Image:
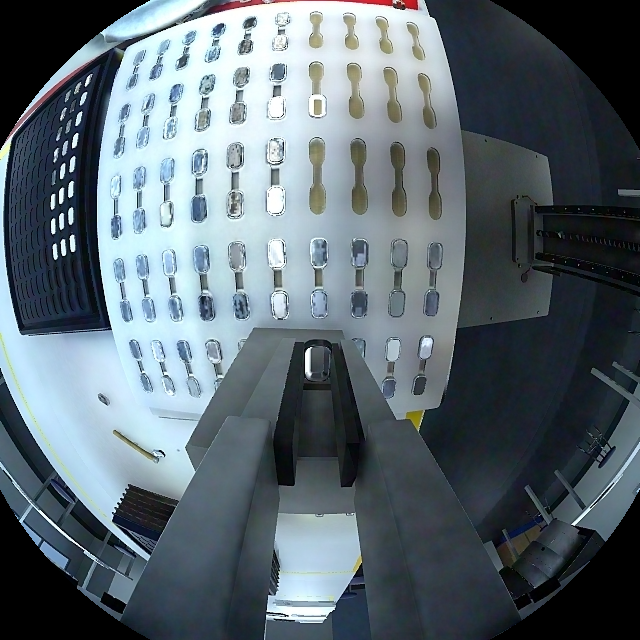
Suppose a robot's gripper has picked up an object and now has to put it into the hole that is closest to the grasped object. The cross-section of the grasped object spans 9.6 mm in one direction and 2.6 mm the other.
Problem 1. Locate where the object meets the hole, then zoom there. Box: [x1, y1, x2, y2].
[270, 300, 370, 400]
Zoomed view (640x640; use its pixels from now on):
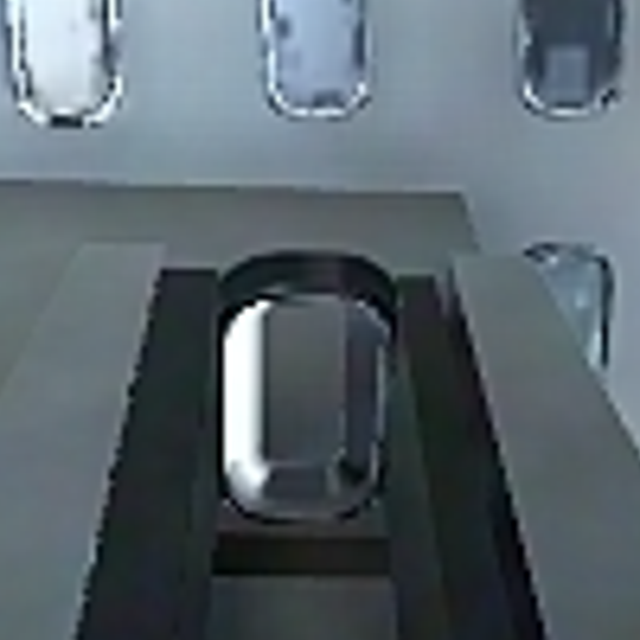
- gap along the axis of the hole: 0.0012 m

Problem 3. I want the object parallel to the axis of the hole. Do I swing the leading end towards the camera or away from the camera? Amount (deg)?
towards, 11 degrees

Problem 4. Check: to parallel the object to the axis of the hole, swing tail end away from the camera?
yes

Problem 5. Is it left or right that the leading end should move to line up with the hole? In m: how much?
left, 0.0001 m

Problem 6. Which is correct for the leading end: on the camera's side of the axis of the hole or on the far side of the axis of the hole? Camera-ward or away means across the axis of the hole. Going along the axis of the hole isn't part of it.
far side

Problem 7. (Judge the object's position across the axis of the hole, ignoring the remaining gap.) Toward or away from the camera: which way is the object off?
Away from the camera

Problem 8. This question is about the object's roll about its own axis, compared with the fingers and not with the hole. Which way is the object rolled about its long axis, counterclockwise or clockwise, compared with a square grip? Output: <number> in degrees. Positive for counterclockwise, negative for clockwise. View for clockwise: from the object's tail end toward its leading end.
3
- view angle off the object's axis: 47 degrees
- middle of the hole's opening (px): [295, 556]
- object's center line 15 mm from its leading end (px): [307, 279]
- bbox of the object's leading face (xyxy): [222, 497, 375, 532]
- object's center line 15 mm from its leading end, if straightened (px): [309, 251]
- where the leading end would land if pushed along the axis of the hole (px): [298, 533]
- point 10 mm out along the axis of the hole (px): [302, 385]
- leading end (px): [299, 514]
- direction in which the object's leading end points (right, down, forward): [-0.03, 0.88, 0.48]
